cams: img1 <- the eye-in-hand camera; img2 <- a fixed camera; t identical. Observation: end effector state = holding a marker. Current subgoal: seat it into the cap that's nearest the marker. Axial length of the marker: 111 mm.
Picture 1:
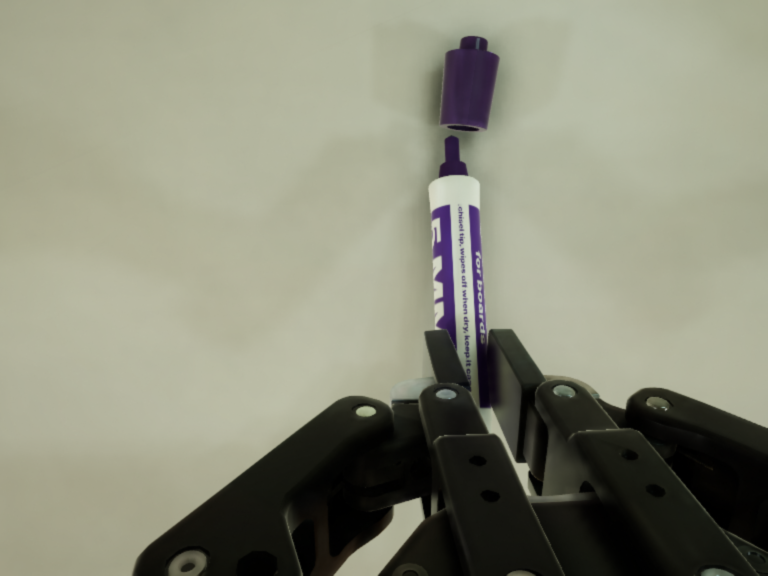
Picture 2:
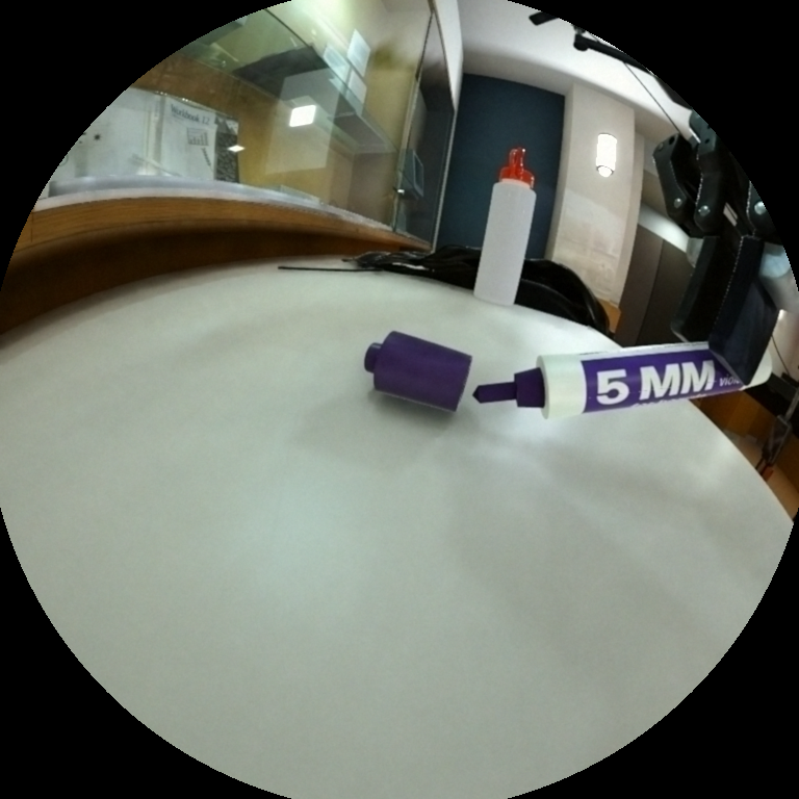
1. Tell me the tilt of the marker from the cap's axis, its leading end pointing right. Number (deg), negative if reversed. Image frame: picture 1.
-9
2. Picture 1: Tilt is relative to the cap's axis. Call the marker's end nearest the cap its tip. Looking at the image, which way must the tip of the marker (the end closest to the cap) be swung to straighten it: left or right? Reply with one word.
right
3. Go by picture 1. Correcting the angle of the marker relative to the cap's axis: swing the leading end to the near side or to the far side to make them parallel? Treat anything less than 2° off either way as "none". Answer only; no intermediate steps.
near side
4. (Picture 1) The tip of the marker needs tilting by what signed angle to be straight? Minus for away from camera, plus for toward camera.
+22°
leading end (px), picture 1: (451, 135)
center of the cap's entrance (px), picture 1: (463, 128)
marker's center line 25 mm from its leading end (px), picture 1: (454, 202)
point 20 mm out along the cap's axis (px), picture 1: (455, 186)
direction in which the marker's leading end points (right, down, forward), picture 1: [-0.01, -0.97, 0.25]
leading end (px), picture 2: (471, 395)
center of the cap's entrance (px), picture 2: (465, 384)
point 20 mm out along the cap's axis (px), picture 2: (532, 406)
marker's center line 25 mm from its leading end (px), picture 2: (562, 385)
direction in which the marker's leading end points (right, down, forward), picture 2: [-0.94, 0.10, 0.32]
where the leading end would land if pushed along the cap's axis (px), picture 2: (462, 392)
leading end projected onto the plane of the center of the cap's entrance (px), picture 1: (452, 127)
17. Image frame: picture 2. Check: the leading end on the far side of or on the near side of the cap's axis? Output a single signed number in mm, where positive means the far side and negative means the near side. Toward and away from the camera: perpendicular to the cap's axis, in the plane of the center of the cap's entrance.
-3.0
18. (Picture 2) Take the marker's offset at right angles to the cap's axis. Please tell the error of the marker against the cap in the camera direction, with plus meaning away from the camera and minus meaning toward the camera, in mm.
-3.0 mm
